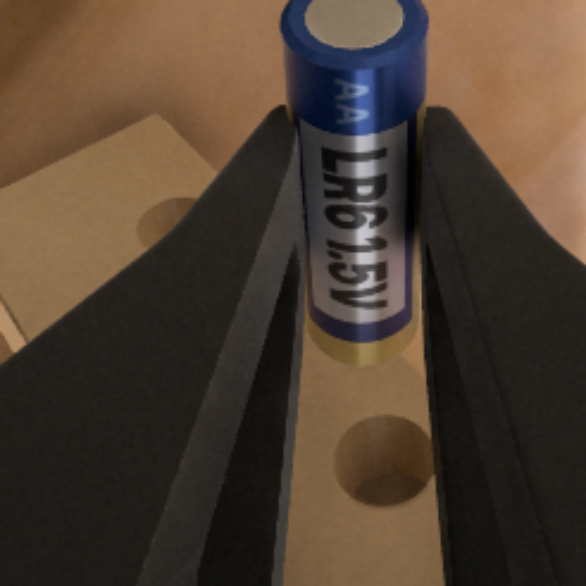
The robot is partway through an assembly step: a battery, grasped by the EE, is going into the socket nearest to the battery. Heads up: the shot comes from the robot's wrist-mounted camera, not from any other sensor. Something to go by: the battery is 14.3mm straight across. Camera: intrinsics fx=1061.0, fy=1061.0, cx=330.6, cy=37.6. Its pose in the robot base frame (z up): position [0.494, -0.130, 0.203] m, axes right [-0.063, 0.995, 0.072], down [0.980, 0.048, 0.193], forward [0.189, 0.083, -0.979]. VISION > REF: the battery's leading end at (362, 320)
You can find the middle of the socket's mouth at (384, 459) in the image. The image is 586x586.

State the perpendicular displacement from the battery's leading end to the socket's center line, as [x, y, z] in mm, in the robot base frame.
[-1.1, 0.0, -2.7]
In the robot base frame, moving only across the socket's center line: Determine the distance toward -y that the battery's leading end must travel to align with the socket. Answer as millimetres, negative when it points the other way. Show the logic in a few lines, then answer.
Move to the right ≈ 0.1 mm, along [-0.20, 0.98, 0.03]
Move further from the camera ≈ 2.9 mm, along [-0.38, -0.05, -0.93]
y: 0.1 × 0.98 + 2.9 × -0.05 = 0.0 mm
So: 0.0
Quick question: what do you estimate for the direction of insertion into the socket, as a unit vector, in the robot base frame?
[0.90, 0.20, -0.38]
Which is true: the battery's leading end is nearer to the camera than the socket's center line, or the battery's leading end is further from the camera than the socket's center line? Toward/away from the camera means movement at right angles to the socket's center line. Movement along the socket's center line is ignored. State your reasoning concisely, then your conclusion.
Leading end at (362, 320), socket at (384, 459)
Gap along the axis ≈ 33.5 mm
Pushed straight in, it lands at (385, 476)
Its miss has a component of 17.9 px nearer to the camera
Scale that way ≈ 6.14 px/mm
Offset = 17.9 / 6.14 = 2.9 mm
So: Nearer
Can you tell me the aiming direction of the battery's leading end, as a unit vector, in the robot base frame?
[0.86, 0.13, -0.49]
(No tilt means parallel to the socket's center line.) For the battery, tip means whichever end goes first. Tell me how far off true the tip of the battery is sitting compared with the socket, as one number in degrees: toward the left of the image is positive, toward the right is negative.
4°
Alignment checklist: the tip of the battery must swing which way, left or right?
right
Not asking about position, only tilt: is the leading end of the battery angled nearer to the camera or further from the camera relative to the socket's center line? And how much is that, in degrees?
Further, 7°
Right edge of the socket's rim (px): (435, 451)
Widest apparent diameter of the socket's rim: 103 px
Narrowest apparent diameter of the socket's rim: 91 px
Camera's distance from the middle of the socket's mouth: 16.8 cm
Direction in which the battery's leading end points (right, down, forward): [0.04, 0.76, 0.65]
